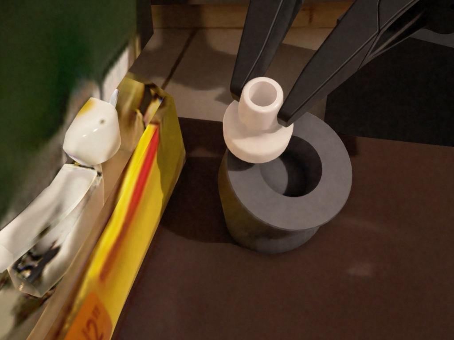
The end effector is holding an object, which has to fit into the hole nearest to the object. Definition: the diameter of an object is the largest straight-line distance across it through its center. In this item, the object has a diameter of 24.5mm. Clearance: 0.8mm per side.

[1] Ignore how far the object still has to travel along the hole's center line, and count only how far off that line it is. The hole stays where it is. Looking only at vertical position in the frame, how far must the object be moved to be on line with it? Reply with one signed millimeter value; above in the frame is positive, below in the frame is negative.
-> -8.4 mm
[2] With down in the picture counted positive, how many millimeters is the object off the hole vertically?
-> -8.4 mm
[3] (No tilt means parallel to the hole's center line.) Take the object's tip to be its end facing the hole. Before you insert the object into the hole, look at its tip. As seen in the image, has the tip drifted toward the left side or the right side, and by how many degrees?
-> The right side, 10 degrees
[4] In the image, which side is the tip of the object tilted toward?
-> Right
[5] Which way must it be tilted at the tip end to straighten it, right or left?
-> left
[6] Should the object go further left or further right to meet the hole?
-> right
